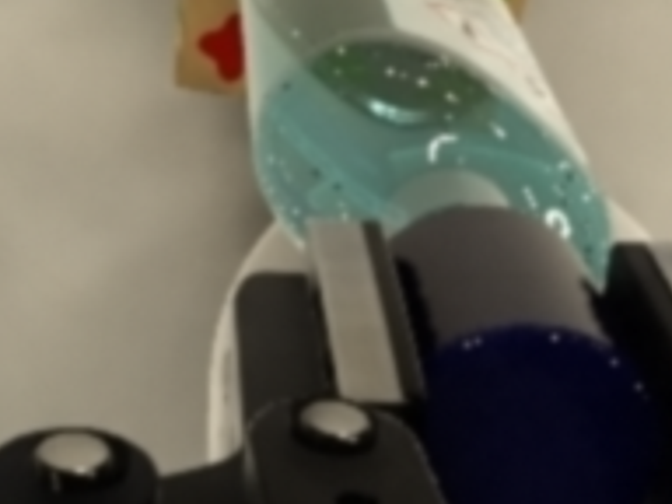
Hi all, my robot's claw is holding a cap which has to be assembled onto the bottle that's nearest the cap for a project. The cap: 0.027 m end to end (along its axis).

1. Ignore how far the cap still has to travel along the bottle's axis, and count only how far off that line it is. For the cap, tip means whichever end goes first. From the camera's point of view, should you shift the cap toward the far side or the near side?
The far side

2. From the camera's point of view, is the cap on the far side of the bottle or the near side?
The near side
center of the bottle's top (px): [446, 231]
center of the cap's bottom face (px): [470, 316]
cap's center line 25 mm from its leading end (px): [515, 449]
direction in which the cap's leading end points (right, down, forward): [0.00, -0.45, 0.89]

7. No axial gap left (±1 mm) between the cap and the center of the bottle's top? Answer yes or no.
no
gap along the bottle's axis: 32.3 mm
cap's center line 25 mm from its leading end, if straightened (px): [512, 451]
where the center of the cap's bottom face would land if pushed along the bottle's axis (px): [429, 186]
